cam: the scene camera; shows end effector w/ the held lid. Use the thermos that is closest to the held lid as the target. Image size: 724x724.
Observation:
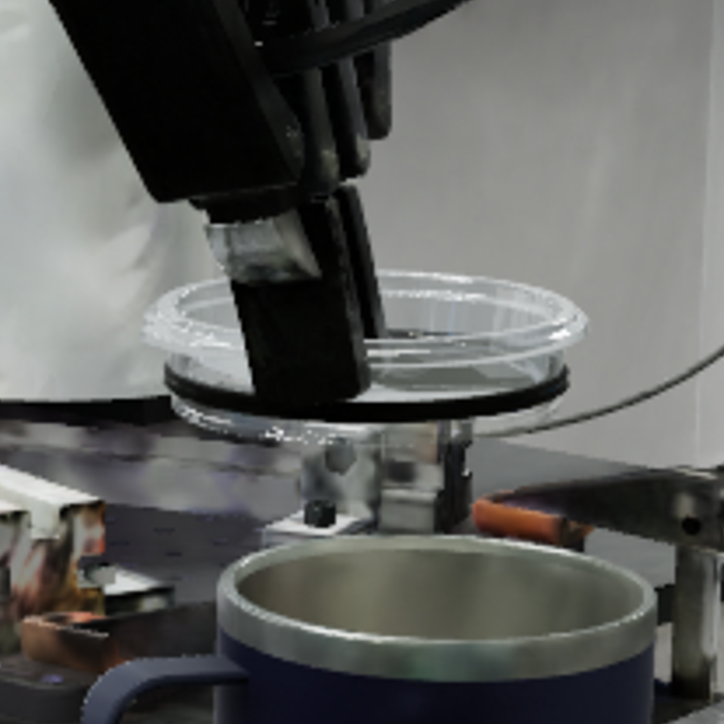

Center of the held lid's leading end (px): [367, 411]
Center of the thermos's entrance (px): [439, 584]
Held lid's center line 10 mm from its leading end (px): [367, 363]
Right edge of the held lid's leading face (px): [559, 413]
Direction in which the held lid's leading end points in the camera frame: [-0.03, 0.97, 0.25]
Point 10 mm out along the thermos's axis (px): [441, 537]
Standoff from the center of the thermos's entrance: 33 mm
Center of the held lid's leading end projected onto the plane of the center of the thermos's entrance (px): [362, 565]
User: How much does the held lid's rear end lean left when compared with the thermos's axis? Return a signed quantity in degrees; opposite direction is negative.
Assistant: 2
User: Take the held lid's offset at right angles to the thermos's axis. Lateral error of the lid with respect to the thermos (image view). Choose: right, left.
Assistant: Left
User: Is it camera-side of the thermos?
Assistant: No.
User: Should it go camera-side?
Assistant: Yes.
